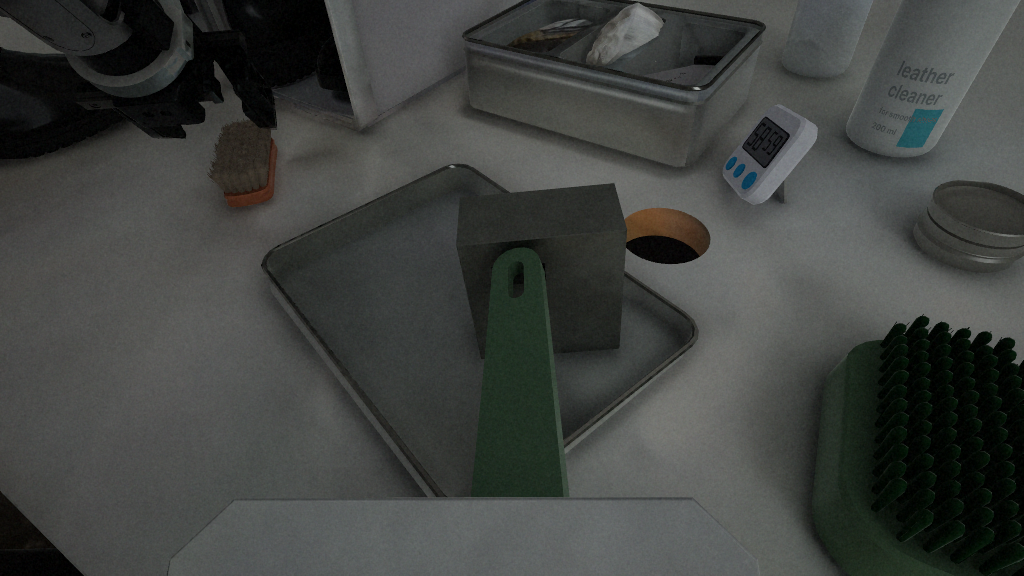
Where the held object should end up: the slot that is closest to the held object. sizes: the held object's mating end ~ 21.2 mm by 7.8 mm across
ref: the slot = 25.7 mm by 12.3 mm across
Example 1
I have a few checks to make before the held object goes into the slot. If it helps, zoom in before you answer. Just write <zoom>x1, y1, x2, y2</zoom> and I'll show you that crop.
<zoom>400, 120, 660, 380</zoom>
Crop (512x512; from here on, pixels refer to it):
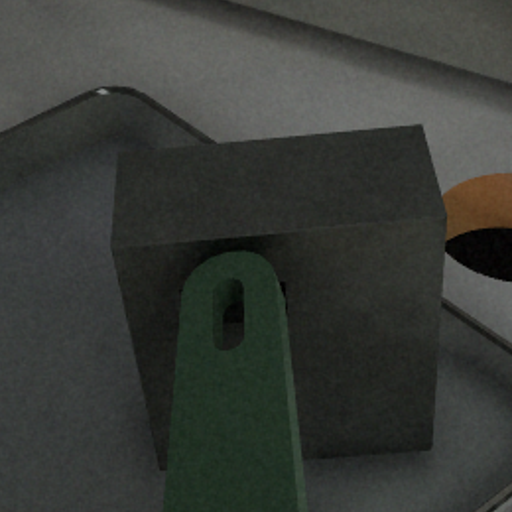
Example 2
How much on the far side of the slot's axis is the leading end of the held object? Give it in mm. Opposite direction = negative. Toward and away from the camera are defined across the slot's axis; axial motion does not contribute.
-14.7
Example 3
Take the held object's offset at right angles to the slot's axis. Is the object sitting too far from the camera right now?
No
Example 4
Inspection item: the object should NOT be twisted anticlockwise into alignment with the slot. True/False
True
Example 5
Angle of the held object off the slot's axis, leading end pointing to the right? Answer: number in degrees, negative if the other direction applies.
2
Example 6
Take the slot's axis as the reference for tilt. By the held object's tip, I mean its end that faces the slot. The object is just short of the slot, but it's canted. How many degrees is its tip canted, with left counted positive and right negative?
-2°
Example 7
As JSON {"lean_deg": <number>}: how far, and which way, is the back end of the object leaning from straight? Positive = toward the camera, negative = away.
{"lean_deg": -5}
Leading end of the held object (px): (233, 263)
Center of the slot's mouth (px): (232, 304)
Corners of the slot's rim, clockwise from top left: (174, 290), (285, 280), (288, 319), (180, 328)
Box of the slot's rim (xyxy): [174, 280, 288, 328]
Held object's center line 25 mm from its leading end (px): (233, 350)
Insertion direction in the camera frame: [-0.02, -0.70, 0.71]
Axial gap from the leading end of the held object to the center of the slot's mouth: 2.3 mm
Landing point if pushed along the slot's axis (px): (232, 256)
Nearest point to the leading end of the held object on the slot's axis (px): (232, 311)
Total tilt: 5°
